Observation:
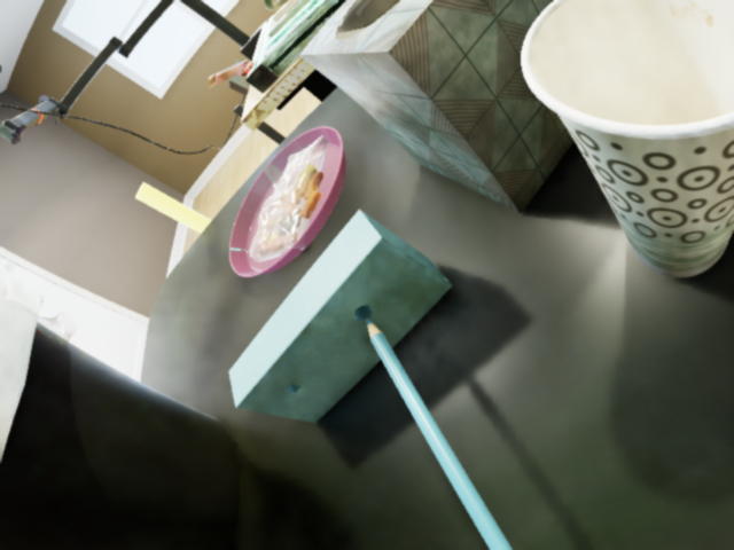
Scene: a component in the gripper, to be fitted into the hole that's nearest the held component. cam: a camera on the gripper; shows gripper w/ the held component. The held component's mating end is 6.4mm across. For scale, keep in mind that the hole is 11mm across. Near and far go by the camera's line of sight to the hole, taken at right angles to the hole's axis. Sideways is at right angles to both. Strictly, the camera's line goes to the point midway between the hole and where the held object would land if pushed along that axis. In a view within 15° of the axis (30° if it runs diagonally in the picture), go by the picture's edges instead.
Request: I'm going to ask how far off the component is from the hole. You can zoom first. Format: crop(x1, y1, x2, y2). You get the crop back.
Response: crop(310, 270, 430, 390)
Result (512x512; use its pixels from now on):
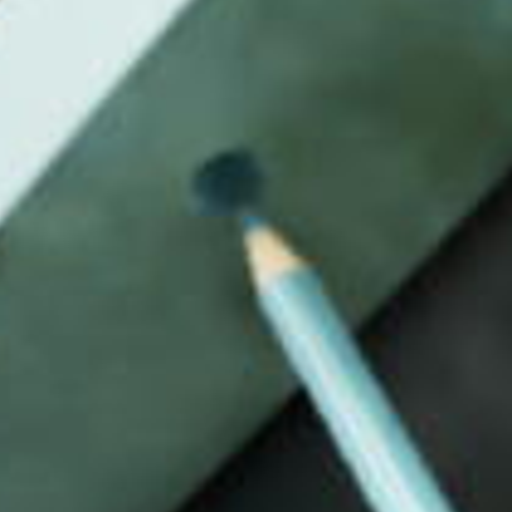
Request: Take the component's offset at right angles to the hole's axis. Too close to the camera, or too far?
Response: Too close.
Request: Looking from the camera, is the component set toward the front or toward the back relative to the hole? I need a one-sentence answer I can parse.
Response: It is set toward the front.
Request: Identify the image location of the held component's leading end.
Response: (242, 209)
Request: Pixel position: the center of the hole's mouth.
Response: (228, 182)
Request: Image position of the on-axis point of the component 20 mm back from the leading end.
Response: (307, 323)
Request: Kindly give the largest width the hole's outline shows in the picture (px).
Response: 86 px
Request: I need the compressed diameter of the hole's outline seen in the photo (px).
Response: 58 px
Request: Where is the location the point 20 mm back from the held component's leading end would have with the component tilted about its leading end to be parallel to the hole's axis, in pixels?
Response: (307, 323)
